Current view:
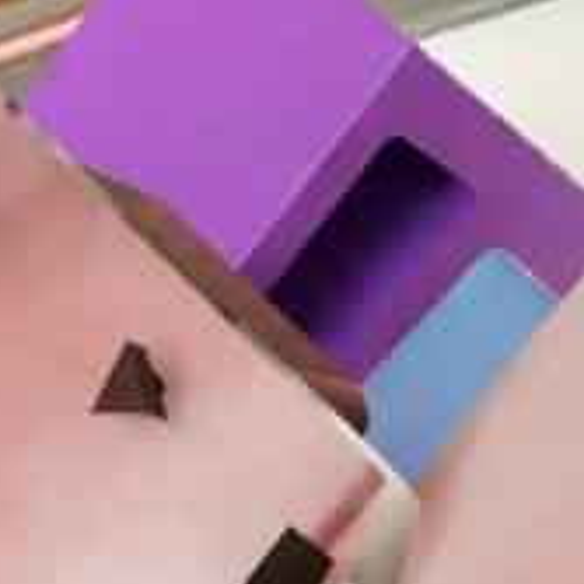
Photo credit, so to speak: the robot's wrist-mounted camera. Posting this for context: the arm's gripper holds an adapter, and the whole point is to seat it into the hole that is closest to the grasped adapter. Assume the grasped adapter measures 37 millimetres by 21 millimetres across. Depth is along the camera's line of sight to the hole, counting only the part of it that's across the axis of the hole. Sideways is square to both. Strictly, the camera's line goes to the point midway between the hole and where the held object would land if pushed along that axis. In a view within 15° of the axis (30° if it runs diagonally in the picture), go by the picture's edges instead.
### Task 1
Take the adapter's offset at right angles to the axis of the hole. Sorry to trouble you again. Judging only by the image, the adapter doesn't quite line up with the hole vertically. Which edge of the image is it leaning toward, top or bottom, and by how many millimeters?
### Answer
Bottom, 2.5 mm
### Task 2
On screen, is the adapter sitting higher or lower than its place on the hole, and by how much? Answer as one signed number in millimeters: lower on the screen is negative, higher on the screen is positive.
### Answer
-2.5 mm
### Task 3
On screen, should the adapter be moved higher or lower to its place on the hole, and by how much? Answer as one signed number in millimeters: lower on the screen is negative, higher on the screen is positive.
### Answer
+2.5 mm
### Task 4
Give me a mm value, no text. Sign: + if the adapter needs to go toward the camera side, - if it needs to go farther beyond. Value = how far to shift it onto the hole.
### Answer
-1.9
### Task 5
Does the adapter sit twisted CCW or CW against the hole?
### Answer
It sits twisted 7° CW.
